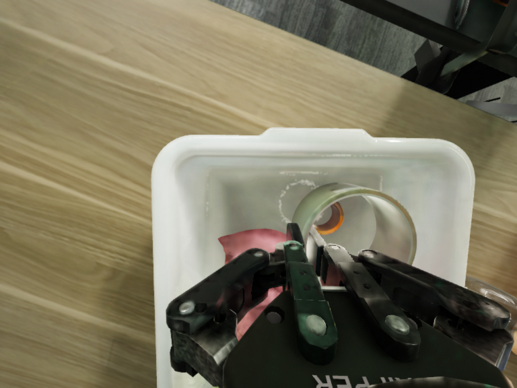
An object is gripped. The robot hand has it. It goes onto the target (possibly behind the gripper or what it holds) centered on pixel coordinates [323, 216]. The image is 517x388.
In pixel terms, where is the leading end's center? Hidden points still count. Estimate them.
(335, 228)

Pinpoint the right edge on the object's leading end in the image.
(382, 228)

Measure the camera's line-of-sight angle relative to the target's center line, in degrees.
20.3

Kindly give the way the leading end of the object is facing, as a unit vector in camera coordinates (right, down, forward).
[0.01, -0.15, 0.99]

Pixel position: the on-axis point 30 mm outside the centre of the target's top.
(332, 221)

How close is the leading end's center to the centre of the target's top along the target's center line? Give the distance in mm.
Unclear at this size: probably 30 to 57 mm. A closer look would settle it.

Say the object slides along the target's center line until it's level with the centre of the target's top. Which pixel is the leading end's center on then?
(320, 217)

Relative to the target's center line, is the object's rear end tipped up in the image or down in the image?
Down

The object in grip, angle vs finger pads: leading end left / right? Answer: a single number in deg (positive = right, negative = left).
0.0

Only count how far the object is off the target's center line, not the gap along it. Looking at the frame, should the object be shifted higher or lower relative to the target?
Higher

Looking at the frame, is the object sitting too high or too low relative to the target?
Too low

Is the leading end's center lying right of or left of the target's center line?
Left

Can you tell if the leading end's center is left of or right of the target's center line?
Left
